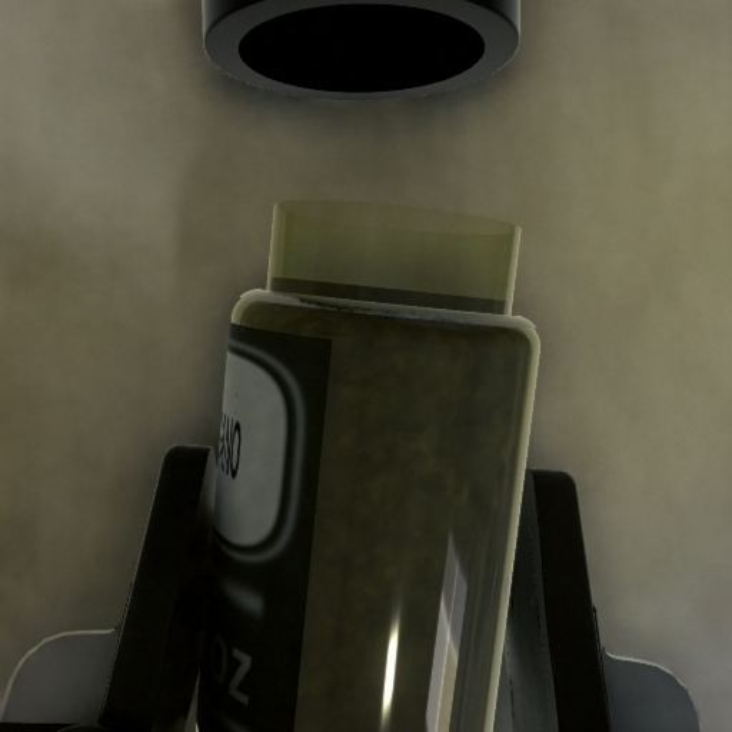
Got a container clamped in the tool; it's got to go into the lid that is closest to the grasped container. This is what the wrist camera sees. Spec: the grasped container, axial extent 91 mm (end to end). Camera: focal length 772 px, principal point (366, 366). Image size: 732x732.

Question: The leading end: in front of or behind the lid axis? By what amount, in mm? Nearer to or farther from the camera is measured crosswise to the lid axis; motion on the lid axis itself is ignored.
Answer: in front, 3.0 mm
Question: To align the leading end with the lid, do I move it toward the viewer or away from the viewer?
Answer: away
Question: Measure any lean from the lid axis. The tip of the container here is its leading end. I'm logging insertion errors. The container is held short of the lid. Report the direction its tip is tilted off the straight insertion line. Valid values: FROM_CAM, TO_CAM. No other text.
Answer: TO_CAM
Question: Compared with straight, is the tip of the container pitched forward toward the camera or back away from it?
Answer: The tip is pitched forward toward the camera.
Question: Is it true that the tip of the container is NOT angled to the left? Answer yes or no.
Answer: yes
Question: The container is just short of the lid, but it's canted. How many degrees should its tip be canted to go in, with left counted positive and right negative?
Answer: +6.6°
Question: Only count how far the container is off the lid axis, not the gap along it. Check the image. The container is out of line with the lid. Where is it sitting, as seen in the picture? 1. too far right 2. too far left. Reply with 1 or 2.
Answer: 1
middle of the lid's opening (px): (361, 55)
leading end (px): (397, 218)
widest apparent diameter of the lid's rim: 246 px
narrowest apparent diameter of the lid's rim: 89 px
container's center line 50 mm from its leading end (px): (361, 561)
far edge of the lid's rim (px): (364, 92)
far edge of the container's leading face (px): (395, 228)
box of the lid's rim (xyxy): [239, 3, 485, 92]
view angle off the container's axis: 84.6°
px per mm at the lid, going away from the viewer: 2.5
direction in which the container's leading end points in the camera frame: [0.10, -0.99, -0.10]
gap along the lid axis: 23.8 mm
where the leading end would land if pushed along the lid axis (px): (395, 46)
